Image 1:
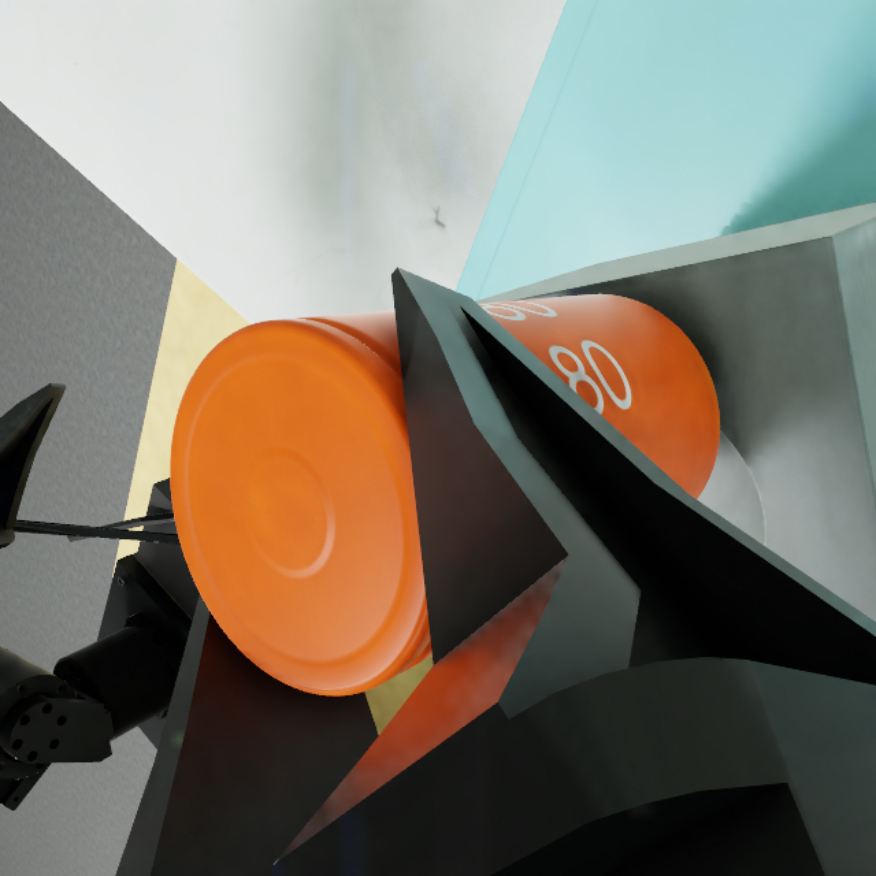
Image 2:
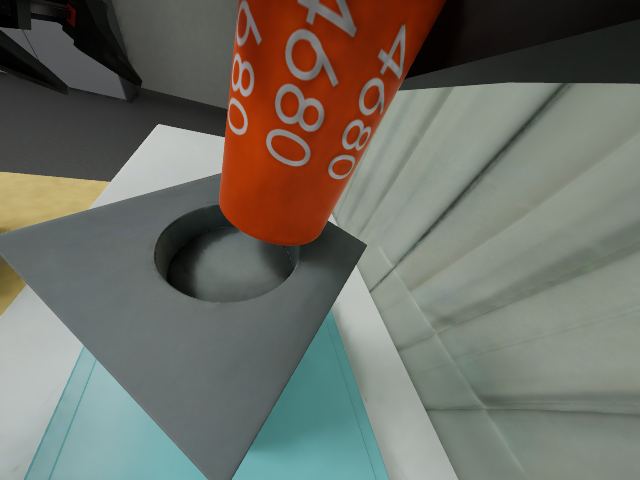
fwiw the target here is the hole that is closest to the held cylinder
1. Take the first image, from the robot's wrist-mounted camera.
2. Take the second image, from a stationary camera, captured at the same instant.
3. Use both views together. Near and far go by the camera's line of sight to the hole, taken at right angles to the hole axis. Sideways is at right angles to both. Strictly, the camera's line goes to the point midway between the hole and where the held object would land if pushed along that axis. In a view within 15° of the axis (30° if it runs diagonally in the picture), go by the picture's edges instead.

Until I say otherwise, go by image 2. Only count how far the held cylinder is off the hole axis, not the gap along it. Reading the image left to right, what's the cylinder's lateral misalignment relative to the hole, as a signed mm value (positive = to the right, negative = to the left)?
+14.3 mm

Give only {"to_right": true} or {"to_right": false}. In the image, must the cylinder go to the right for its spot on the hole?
{"to_right": false}

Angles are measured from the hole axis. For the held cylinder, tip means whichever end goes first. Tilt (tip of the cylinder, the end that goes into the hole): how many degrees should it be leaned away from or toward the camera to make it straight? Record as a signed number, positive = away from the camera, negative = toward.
4°

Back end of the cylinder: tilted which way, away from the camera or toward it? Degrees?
Away from the camera, 4°

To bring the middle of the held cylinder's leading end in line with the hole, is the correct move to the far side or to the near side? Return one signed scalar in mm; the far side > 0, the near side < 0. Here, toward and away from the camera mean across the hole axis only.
-15.2

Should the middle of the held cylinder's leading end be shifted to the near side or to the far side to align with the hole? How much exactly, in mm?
15.2 mm to the near side

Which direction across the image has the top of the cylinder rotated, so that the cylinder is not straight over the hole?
Right
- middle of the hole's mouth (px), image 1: x=635, y=511
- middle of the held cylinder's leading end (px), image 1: x=601, y=419
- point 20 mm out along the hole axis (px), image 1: x=584, y=549
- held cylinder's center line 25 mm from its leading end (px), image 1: x=529, y=440
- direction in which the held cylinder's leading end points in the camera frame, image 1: [0.61, -0.16, 0.78]
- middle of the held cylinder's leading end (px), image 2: x=275, y=210
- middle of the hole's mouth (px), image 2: x=237, y=242
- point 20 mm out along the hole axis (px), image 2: x=237, y=202
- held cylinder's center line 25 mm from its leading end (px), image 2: x=292, y=157
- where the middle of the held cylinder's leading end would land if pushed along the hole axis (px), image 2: x=273, y=222
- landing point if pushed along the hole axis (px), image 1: x=619, y=408

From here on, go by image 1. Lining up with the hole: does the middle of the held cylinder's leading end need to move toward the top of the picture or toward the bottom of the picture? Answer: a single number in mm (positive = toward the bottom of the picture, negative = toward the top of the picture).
18.2

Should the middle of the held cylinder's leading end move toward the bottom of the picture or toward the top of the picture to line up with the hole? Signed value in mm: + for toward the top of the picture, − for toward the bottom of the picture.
-18.2

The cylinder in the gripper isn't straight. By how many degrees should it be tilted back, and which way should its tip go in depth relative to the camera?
6°, tip toward the camera
